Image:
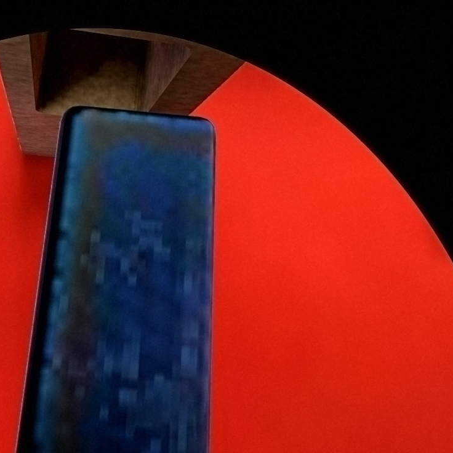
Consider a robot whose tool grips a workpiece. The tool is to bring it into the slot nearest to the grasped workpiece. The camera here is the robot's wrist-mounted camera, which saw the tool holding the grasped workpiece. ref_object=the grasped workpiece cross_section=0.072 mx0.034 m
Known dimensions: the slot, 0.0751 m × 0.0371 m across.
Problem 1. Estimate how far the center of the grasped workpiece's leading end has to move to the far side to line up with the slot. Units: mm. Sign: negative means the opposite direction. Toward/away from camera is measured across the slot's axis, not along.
-0.7
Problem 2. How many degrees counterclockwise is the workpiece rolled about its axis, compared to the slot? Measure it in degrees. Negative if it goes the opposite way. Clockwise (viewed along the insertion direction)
5
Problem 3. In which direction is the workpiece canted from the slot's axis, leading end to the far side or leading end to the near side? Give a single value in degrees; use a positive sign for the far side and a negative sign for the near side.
-1
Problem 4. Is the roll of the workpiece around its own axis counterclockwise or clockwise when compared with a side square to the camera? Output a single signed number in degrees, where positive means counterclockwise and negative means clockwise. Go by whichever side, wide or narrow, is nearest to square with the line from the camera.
-3
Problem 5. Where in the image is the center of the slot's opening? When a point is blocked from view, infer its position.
(97, 87)
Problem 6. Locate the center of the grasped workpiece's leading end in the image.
(130, 139)
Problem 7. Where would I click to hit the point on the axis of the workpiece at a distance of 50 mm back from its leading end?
(114, 341)
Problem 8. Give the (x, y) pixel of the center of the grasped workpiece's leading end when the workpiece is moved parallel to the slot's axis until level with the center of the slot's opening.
(134, 91)
